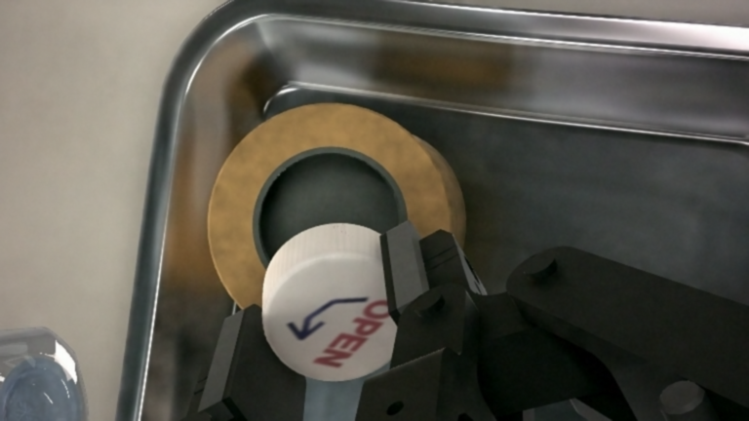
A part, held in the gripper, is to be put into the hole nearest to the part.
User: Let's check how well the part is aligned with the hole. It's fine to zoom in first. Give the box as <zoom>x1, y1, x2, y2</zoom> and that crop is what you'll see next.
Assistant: <zoom>130, 11, 540, 421</zoom>
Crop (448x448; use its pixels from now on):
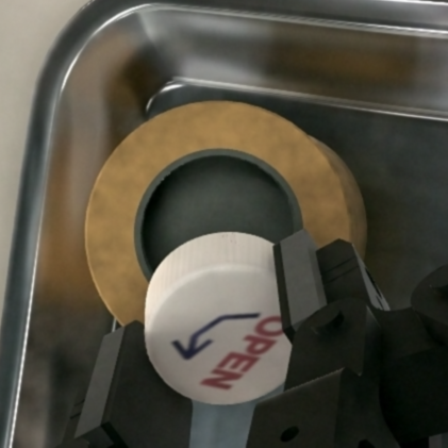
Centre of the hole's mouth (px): (219, 234)
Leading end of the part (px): (226, 303)
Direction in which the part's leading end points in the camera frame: [-0.09, -0.45, 0.89]
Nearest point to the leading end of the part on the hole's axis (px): (221, 239)
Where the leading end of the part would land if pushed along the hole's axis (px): (224, 293)
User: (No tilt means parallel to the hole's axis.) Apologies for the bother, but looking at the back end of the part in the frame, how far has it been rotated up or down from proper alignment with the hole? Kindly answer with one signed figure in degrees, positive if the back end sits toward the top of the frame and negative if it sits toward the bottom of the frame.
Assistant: -24.0°
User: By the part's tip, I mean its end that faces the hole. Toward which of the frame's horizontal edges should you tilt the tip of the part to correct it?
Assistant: Toward the bottom edge
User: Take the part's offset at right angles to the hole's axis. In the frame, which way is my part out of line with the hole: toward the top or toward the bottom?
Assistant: bottom
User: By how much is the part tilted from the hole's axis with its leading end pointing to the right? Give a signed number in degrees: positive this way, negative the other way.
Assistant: -1.5
